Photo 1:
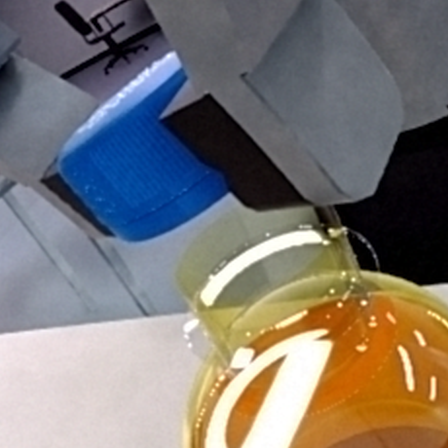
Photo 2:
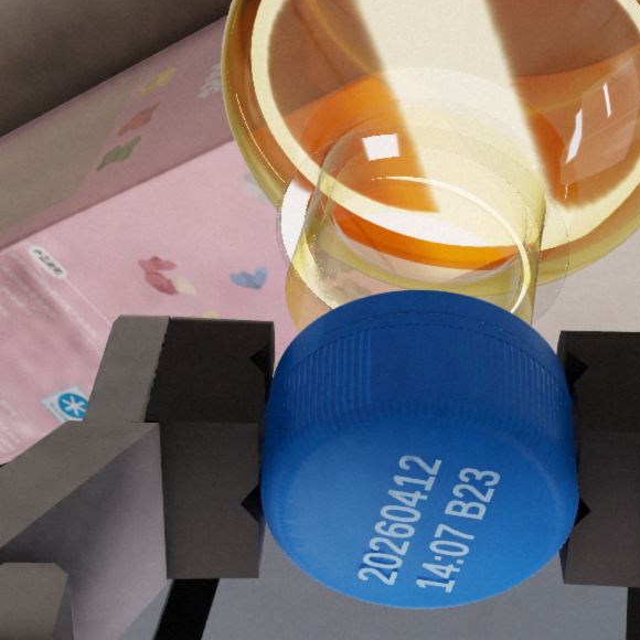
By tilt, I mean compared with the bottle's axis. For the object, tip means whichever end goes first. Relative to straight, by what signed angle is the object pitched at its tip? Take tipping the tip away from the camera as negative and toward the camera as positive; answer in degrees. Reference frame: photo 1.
+5°
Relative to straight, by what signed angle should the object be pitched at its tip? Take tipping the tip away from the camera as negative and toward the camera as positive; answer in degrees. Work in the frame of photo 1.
-5°
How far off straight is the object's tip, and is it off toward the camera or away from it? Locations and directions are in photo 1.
5°, toward the camera
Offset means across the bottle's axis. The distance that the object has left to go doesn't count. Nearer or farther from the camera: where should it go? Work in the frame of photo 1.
nearer
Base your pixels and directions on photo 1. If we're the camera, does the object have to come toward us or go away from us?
toward us
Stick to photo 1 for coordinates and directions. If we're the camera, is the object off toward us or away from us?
away from us
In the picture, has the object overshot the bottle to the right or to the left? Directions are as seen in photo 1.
It has overshot to the left.
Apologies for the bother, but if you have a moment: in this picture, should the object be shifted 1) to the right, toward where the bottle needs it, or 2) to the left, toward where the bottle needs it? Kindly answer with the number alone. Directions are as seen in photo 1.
1
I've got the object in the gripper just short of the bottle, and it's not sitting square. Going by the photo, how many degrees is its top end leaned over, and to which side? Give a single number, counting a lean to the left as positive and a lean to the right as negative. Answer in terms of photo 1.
8°
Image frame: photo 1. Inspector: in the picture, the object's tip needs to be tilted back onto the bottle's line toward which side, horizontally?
Left
